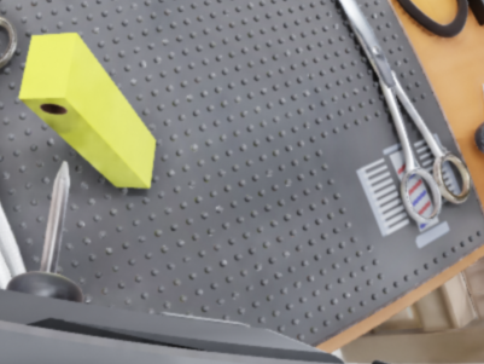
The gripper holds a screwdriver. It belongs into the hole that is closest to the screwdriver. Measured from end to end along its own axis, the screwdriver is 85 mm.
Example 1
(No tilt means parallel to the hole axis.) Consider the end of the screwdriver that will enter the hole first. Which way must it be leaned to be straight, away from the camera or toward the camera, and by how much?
Toward the camera, 8°
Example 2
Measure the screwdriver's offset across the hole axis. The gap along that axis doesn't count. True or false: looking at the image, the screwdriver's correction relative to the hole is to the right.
False
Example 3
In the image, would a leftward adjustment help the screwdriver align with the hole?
Yes
